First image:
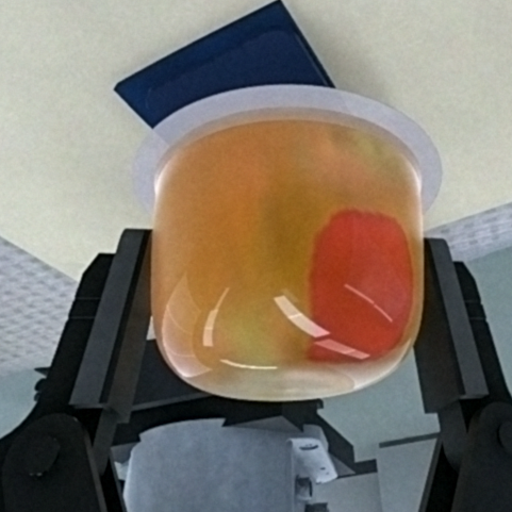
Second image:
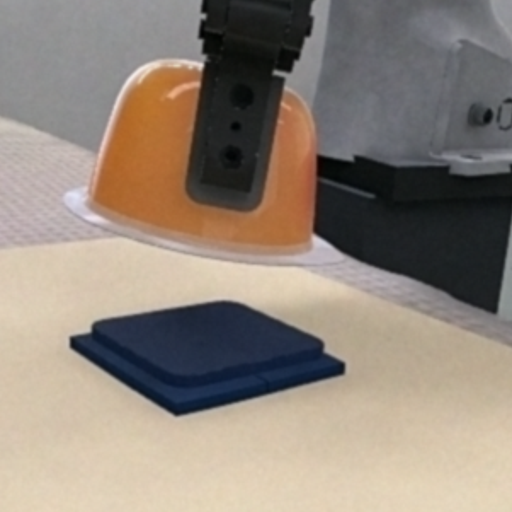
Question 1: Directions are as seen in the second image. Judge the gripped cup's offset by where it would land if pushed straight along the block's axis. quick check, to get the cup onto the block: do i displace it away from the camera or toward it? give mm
toward the camera, 10.6 mm
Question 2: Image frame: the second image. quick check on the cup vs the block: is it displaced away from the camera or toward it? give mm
away from the camera, 10.6 mm
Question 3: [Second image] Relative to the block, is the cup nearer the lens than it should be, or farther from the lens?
Farther
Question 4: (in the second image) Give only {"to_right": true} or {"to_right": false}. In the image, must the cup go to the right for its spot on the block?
{"to_right": true}
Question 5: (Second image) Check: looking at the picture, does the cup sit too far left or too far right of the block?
Too far left
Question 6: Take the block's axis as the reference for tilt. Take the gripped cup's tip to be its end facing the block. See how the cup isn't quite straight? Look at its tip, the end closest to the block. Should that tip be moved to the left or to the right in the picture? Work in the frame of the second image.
Right
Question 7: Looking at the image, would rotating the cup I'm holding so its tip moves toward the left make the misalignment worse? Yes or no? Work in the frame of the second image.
Yes
